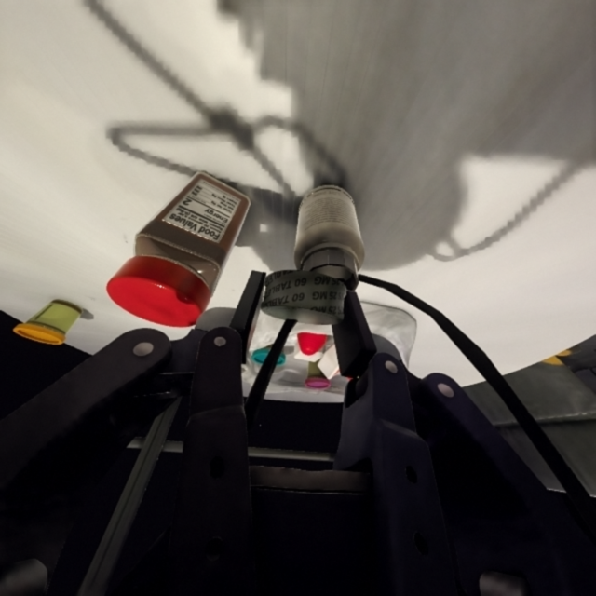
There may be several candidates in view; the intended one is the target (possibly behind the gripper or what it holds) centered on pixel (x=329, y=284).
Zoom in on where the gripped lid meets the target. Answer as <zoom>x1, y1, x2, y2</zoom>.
<zoom>190, 160, 400, 370</zoom>
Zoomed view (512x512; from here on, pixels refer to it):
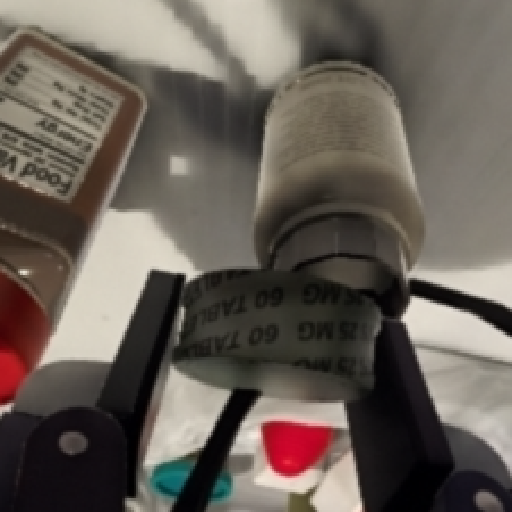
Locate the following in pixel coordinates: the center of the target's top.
(339, 304)
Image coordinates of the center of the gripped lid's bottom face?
(280, 310)
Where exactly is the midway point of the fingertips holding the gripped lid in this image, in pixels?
(270, 323)
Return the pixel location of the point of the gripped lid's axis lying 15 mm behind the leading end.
(270, 383)
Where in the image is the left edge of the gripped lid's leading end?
(186, 301)
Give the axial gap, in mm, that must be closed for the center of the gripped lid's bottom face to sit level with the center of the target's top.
16 mm
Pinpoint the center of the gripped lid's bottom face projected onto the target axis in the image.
(342, 356)
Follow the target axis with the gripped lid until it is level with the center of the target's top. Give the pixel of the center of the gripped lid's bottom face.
(283, 257)
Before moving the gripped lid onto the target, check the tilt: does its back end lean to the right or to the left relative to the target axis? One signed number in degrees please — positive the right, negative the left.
-7
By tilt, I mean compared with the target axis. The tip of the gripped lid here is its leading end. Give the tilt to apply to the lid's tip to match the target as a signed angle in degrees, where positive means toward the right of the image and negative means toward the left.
-7°
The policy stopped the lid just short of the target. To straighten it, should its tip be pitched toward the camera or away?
Its tip should be pitched away from the camera.
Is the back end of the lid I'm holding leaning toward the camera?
No.
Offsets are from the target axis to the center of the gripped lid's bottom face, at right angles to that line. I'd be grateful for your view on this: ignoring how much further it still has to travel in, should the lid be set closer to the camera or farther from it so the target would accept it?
farther
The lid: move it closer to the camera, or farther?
Farther
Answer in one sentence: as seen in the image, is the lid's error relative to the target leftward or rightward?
Its error is leftward.
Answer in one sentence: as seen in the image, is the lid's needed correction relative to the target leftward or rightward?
Its needed correction is rightward.
